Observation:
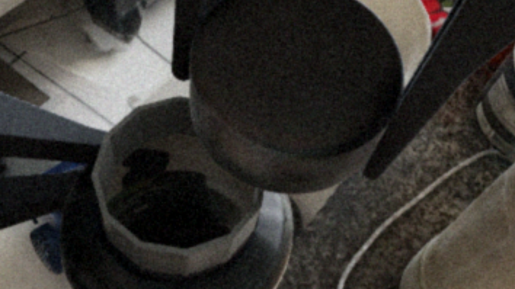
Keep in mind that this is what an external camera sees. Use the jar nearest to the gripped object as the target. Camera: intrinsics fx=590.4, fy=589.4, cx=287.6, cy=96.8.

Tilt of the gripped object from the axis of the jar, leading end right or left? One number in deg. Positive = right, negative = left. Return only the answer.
1
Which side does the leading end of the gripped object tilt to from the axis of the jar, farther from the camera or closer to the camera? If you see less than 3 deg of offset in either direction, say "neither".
neither
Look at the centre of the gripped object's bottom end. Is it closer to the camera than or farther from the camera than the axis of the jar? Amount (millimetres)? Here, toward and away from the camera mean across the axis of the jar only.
16.3 mm farther
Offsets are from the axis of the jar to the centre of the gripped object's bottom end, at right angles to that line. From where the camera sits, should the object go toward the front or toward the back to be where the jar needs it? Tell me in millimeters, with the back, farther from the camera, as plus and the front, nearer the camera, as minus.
-16.3 mm
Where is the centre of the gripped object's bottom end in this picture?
[287, 105]
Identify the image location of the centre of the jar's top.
[181, 168]
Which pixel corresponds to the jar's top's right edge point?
[267, 182]
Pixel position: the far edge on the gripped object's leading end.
[295, 30]
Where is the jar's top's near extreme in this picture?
[163, 253]
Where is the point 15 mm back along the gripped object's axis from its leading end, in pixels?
[296, 70]
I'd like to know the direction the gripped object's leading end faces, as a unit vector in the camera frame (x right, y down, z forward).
[-0.13, 0.53, 0.84]
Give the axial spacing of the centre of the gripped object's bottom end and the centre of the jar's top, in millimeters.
9.4
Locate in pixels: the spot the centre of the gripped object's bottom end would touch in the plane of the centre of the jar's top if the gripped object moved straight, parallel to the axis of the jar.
[281, 125]
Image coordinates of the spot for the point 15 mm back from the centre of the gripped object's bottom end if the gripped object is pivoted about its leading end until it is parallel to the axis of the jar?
[297, 70]
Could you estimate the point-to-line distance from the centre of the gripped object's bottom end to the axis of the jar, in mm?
27.7
